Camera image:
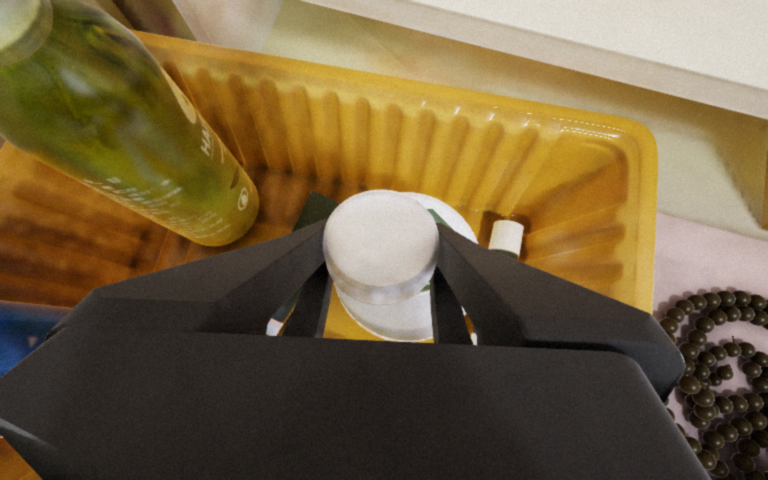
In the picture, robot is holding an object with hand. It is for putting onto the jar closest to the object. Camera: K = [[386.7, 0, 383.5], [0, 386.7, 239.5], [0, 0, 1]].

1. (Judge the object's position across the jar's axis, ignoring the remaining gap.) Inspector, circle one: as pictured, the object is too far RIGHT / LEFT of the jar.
Left
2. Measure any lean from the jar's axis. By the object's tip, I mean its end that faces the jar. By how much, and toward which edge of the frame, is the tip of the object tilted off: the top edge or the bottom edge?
15.6° toward the bottom edge
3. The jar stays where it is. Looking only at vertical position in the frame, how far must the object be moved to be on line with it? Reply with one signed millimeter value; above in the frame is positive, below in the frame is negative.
+6 mm
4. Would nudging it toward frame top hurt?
No
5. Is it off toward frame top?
No
